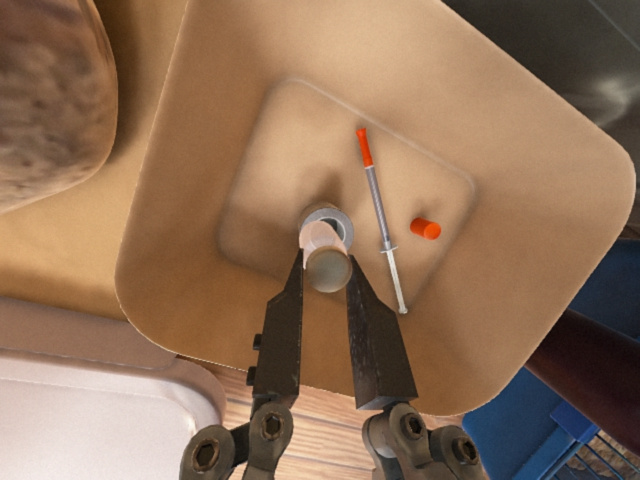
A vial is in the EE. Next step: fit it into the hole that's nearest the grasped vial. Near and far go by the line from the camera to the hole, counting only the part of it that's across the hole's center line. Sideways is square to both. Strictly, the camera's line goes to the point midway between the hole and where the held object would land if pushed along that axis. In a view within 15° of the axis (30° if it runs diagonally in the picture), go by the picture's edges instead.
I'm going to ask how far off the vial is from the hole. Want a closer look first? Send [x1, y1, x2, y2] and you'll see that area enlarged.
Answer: [250, 160, 380, 290]
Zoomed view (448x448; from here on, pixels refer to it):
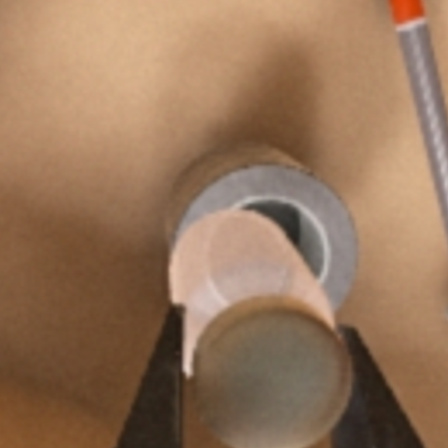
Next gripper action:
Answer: Move the vial 7.0 mm to the right and 9.5 mm further from the camera. Then slide it straight in.
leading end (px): (232, 268)
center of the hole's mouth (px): (266, 258)
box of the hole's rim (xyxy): [207, 200, 324, 314]
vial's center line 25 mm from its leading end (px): (248, 313)
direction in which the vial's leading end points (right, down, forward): [-0.11, -0.29, 0.95]
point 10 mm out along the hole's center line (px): (274, 270)
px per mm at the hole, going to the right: 4.5
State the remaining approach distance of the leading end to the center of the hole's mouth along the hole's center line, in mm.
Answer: Hard to tell from this far: about 14 to 32 mm. A closer look would settle it.
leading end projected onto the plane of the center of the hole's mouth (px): (219, 236)
